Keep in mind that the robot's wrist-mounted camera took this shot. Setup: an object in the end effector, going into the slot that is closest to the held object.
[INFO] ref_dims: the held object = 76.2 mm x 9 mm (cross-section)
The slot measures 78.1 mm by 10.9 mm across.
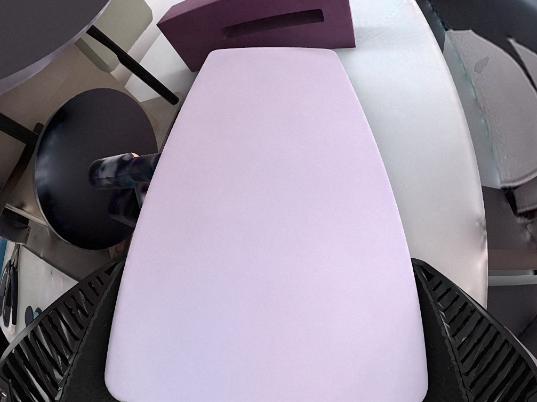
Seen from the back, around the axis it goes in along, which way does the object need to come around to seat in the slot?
Counterclockwise
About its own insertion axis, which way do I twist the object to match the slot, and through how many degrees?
Counterclockwise, through 16 degrees.
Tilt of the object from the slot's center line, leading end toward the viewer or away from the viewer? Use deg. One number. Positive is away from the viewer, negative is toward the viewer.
17
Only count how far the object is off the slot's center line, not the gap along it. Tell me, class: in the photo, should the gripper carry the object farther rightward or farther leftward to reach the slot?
It should carry it farther leftward.
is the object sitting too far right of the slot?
yes
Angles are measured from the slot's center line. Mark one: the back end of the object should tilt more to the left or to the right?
left
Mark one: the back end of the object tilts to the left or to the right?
right
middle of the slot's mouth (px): [268, 23]
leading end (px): [272, 52]
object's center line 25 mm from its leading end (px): [272, 69]
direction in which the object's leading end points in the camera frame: [0.02, -0.81, 0.59]
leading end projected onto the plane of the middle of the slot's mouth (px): [280, 24]
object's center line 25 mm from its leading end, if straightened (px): [265, 79]
